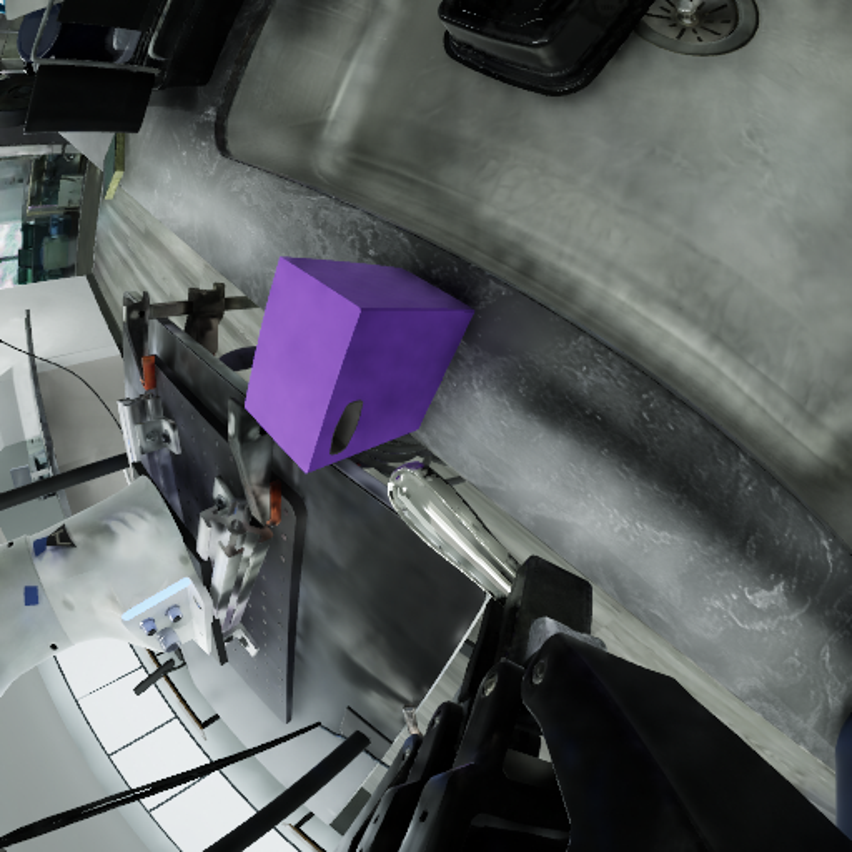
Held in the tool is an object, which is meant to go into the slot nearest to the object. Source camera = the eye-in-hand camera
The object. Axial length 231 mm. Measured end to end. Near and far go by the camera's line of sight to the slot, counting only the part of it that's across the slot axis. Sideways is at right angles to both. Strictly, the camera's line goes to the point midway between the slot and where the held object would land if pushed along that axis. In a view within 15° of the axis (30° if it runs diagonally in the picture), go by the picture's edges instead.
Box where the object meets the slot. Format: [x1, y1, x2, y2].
[310, 360, 580, 630]
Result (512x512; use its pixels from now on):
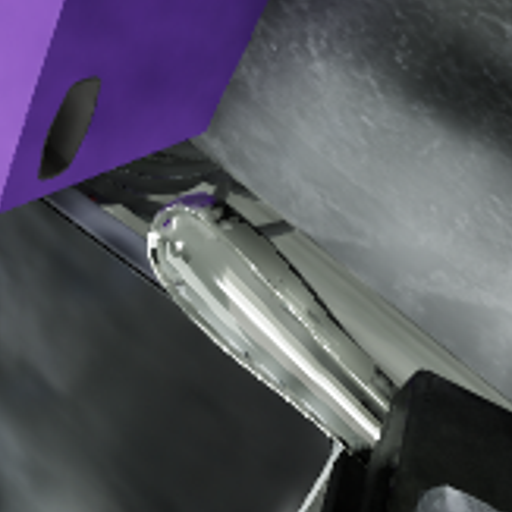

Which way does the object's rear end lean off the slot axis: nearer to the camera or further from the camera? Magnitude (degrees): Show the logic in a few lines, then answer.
If it were straight, the object would be seen about 70° from end-on
It's seen about 66° from end-on
Its rear end leans 70 - 66 = 4° nearer to the camera, so its leading end points further from the camera
Answer: nearer, 4°
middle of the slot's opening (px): (68, 130)
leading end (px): (163, 214)
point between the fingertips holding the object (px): (428, 441)
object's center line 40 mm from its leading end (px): (328, 378)
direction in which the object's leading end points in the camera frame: [-0.67, -0.61, 0.43]
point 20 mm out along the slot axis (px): (143, 196)
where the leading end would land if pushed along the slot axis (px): (67, 129)
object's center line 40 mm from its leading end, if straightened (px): (342, 366)
